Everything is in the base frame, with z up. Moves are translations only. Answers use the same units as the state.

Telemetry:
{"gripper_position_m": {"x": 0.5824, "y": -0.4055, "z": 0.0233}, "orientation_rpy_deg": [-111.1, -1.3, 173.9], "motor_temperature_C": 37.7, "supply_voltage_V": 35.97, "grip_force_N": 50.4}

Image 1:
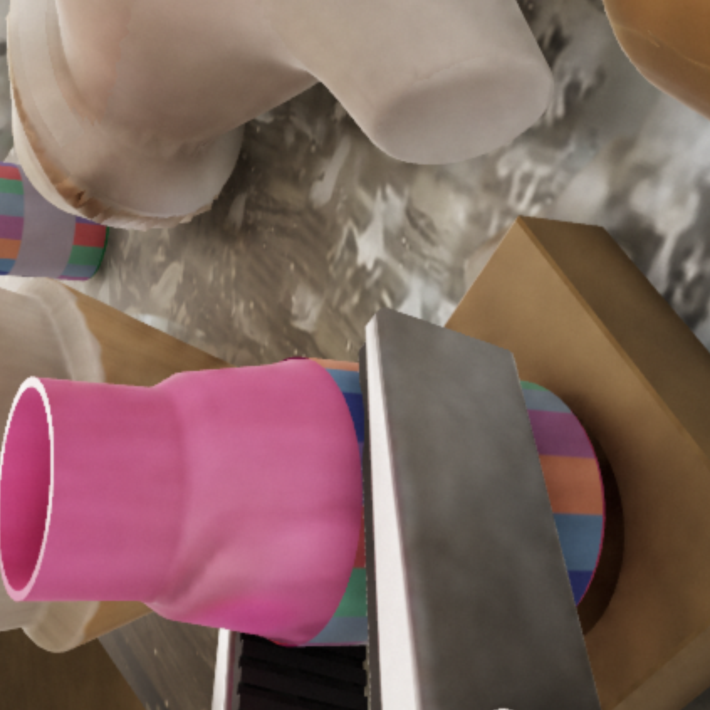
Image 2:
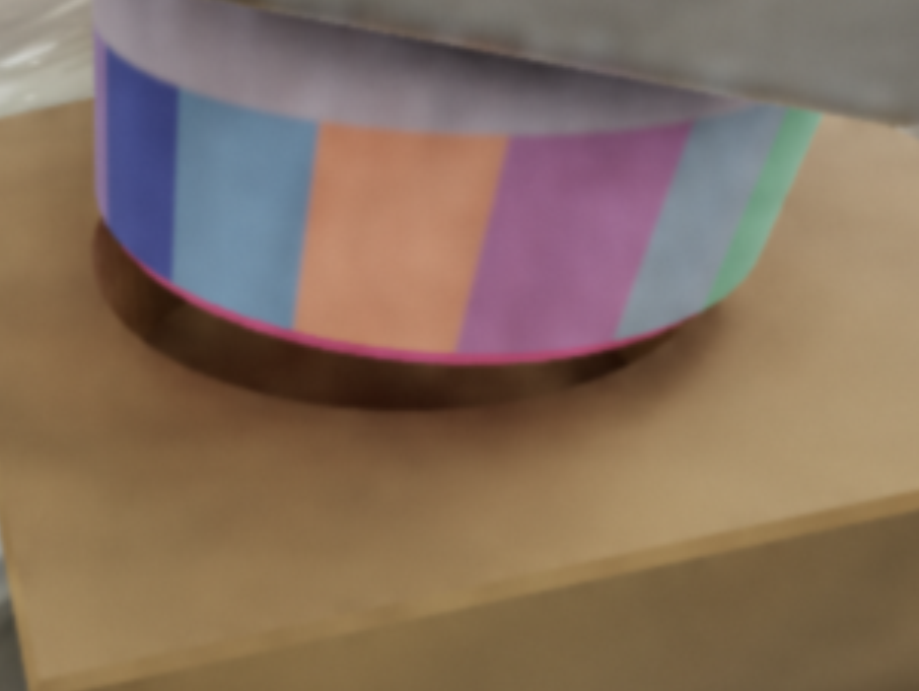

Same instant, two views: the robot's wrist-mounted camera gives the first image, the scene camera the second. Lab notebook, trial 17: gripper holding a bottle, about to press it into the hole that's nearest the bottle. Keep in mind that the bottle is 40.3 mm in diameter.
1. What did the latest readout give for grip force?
50.4 N
